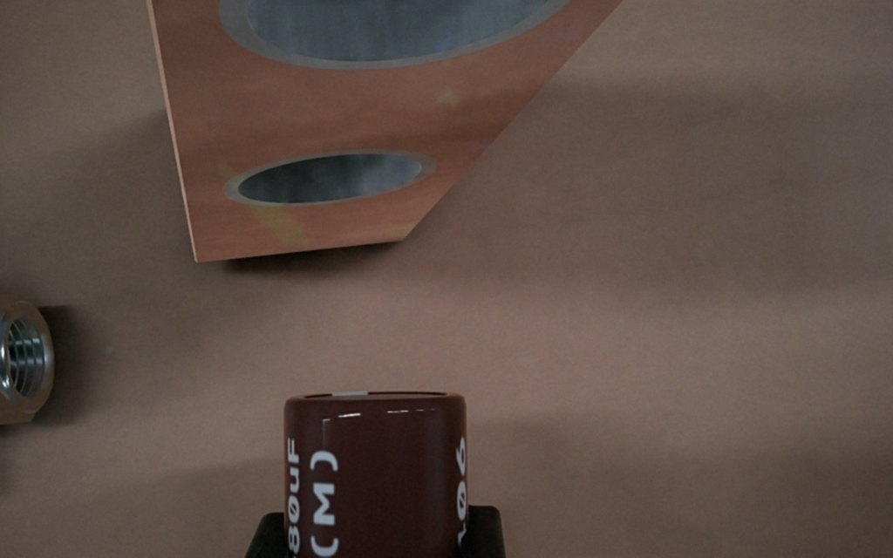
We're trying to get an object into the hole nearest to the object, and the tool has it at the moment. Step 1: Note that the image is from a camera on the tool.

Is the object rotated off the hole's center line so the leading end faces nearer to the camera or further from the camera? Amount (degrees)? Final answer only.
4° nearer

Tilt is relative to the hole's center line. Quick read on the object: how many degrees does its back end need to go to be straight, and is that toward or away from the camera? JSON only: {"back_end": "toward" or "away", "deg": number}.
{"back_end": "toward", "deg": 4}

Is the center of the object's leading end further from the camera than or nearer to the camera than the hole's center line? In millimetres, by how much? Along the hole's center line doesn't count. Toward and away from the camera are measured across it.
0.4 mm nearer

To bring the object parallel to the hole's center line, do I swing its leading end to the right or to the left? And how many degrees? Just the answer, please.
7° left

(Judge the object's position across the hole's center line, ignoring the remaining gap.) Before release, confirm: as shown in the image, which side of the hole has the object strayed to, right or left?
Right

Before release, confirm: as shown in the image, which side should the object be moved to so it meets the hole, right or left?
Left
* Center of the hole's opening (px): (331, 180)
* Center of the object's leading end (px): (375, 394)
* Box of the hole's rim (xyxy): [237, 153, 421, 203]
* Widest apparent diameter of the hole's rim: 185 px
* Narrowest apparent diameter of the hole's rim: 44 px
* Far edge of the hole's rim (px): (334, 200)
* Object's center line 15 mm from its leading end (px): (376, 490)
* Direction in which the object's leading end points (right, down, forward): [-0.02, -1.00, 0.07]
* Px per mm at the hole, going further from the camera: 1.5
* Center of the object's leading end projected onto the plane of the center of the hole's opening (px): (345, 177)
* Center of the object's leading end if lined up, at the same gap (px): (360, 397)
